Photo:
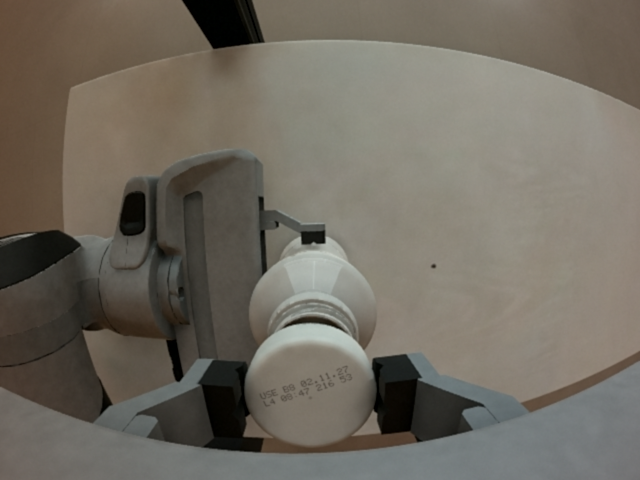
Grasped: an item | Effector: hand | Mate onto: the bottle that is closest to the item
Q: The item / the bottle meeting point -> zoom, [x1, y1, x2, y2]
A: [200, 240, 430, 470]
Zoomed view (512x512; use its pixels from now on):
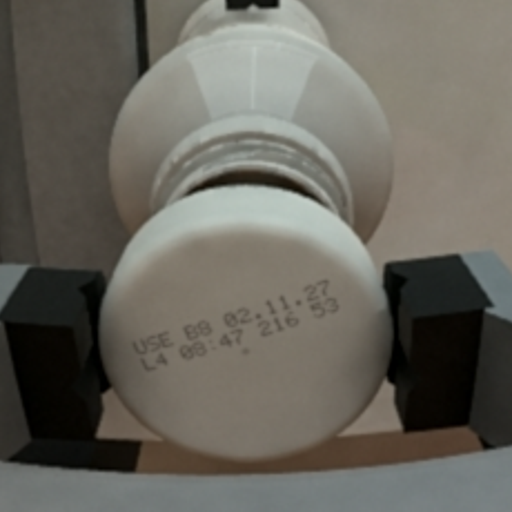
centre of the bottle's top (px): (250, 250)
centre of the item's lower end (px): (246, 311)
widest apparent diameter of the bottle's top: 189 px
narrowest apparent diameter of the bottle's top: 164 px
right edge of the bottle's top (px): (345, 250)
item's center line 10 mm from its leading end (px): (245, 344)
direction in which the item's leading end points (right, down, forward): [-0.02, 0.00, 1.00]
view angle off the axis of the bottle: 27°
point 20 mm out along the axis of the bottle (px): (250, 310)
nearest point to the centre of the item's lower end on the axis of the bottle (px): (249, 321)
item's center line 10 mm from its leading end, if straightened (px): (245, 350)
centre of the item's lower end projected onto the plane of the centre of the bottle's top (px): (247, 241)
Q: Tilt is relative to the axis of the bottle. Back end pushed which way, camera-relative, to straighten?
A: Away from the camera.
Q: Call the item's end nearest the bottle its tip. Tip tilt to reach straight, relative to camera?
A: 6° toward the camera.
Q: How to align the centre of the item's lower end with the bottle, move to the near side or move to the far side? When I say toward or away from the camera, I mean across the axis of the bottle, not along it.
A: far side
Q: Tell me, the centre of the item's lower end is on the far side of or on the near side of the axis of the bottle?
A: near side
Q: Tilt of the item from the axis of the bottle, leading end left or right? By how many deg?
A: 0°
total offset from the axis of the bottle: 1.9 mm
